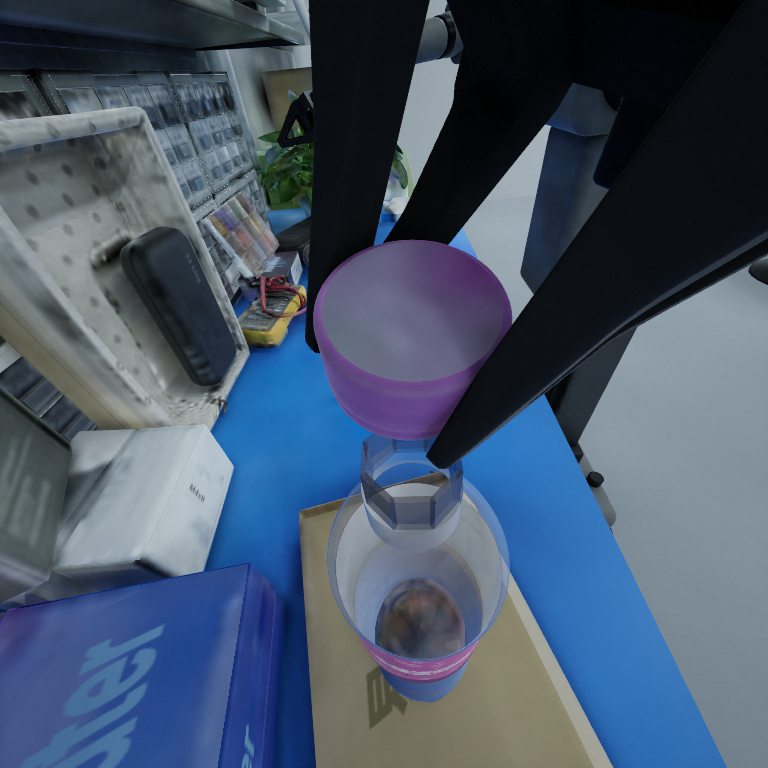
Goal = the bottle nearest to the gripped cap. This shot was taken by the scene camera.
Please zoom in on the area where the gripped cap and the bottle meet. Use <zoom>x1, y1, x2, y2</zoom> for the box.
<zoom>270, 170, 590, 490</zoom>
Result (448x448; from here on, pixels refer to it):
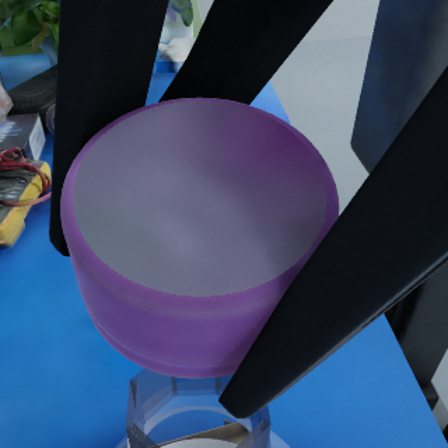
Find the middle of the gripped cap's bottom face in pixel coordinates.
(193, 272)
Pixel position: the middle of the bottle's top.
(196, 400)
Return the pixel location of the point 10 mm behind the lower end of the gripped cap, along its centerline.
(195, 227)
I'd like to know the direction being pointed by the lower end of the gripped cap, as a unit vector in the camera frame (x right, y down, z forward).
[0.04, 0.47, 0.88]
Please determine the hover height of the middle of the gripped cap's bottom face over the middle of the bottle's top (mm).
24.8
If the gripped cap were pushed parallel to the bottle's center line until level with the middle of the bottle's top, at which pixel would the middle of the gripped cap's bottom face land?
(198, 384)
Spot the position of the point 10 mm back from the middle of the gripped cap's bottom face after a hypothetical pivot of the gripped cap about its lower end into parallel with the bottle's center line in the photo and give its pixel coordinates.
(190, 209)
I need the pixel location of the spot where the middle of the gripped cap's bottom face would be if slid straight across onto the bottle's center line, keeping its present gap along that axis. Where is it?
(191, 289)
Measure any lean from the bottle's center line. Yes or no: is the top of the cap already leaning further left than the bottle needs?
no
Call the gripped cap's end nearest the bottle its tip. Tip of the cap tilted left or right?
Left
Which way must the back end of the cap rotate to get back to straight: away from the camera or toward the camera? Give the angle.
Away from the camera, 19°
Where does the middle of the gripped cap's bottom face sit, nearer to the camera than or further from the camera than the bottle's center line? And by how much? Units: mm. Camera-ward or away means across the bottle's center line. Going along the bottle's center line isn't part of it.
3.3 mm further
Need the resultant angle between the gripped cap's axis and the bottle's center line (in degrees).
19
